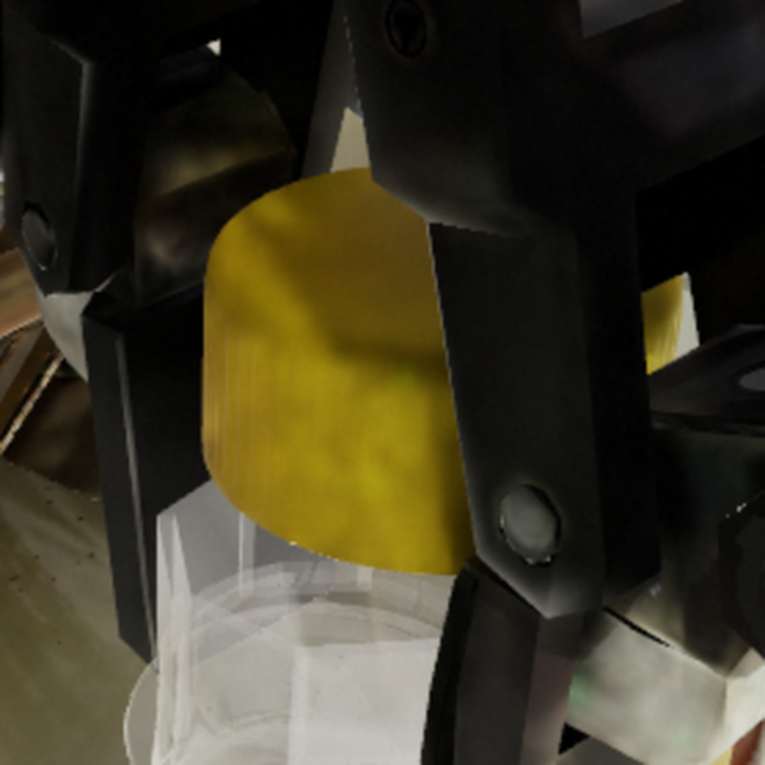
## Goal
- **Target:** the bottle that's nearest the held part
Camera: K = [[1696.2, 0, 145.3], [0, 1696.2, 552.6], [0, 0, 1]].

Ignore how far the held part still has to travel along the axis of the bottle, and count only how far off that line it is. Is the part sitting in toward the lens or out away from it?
out
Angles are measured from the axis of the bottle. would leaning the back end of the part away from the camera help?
yes
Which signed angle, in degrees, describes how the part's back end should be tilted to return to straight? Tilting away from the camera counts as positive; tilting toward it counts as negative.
+2°
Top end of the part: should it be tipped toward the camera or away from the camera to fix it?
away
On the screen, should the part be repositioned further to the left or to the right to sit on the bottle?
It should be repositioned further to the left.
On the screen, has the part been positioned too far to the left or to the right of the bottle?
It has been positioned too far to the right.
